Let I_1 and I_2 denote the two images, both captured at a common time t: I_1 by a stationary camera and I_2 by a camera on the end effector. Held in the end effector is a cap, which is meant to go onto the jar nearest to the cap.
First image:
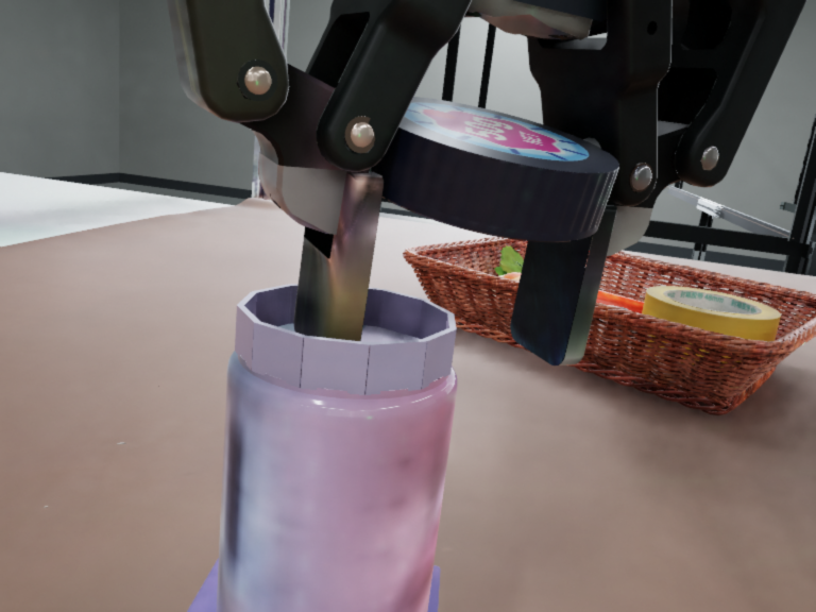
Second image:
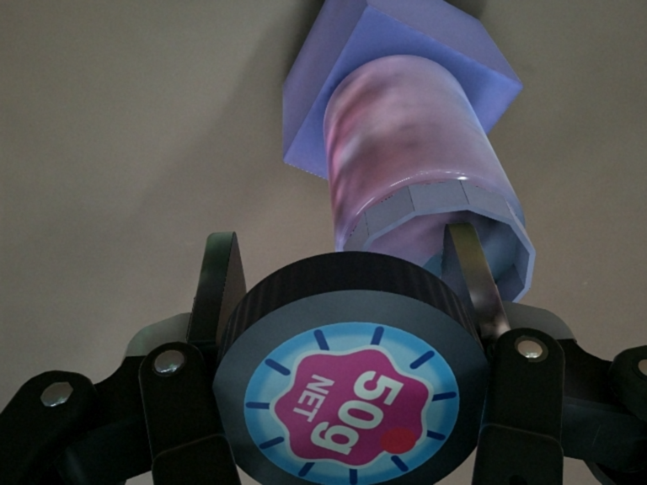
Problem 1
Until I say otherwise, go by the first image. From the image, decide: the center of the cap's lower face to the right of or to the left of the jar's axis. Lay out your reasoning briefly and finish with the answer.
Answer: Leading end at (475, 193), jar at (350, 309)
Gap along the axis ≈ 26.1 mm
Pushed straight on, it lands at (460, 313)
Its miss has a component of 109.7 px to the right
Scale that way ≈ 4.67 px/mm
Offset = 109.7 / 4.67 = 23.5 mm
=> Right

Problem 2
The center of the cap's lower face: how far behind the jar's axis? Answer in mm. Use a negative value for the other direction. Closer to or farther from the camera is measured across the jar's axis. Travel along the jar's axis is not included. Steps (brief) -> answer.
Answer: The first image: leading end at (475, 193), jar at (350, 309)
The second image: leading end at (348, 362), jar at (439, 281)
Let g be the gap along the axis, d the offset away from the first image's camera, and s the offset to the right in the first image
s ≈ 23.5 mm
In the first image it looks 26.5 mm out along the axis: 0.96 g + 0.26 d - 0.02 s = 26.5
In the second image it looks -21.9 mm across the axis (right is positive): -0.67 d - 0.74 s = -21.9
Solving: g = 26.3 mm, d = 6.7 mm
=> 6.7

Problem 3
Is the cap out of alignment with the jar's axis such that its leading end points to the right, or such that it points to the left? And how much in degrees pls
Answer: 7° left

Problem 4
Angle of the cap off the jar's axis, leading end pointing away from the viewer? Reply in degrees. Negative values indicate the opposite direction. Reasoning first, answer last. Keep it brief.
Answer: If it were straight, the cap would be seen about 85° from end-on
It's seen about 75° from end-on
Its rear end leans 85 - 75 = 10° toward the viewer, so its leading end points away from the viewer
=> 10
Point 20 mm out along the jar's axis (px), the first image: (358, 214)
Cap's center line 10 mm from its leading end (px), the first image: (488, 146)
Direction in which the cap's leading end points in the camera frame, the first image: [-0.21, 0.88, 0.43]
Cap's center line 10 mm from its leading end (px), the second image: (351, 396)
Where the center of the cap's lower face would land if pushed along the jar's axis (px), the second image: (339, 274)

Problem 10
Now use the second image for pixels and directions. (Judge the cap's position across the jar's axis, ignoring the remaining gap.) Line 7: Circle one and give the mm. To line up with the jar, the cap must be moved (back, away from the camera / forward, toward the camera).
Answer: Back, away from the camera, 8.3 mm
